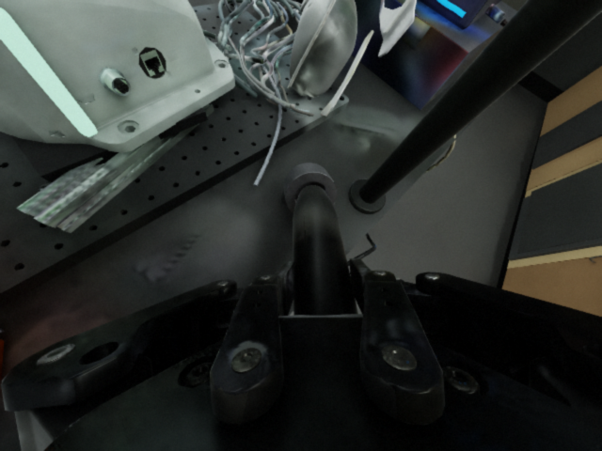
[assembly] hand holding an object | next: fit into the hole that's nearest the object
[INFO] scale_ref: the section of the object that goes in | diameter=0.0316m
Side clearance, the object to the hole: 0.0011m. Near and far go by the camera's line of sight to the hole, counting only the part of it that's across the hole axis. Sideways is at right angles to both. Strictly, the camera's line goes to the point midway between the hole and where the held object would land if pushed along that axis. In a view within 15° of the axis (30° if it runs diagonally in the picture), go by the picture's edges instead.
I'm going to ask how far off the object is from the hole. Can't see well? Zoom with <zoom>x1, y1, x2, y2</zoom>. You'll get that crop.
<zoom>210, 100, 420, 310</zoom>
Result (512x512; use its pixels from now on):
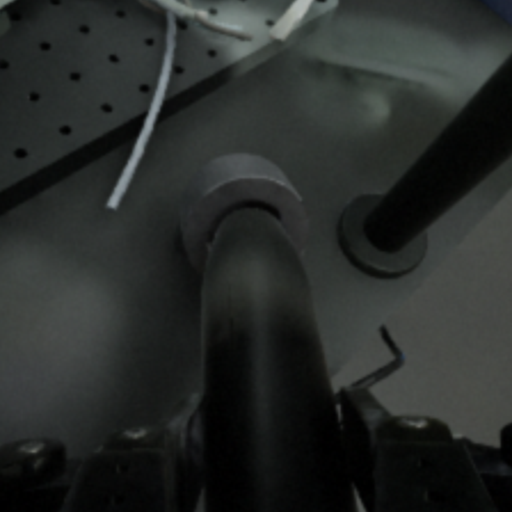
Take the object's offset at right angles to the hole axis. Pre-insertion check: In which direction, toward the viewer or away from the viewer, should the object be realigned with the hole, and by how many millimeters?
Away from the viewer, 5.7 mm
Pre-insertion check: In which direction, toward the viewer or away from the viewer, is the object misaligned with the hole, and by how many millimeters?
Toward the viewer, 5.7 mm
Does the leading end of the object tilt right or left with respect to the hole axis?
Right
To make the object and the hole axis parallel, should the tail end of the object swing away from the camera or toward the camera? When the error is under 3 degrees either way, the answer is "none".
Toward
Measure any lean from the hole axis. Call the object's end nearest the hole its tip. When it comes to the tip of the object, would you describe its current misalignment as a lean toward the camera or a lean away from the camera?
Toward
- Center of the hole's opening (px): [247, 238]
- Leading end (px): [248, 230]
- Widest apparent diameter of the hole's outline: 82 px
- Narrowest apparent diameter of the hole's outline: 71 px
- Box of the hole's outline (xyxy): [206, 199, 287, 272]
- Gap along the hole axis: 4.7 mm
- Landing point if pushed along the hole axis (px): [246, 225]
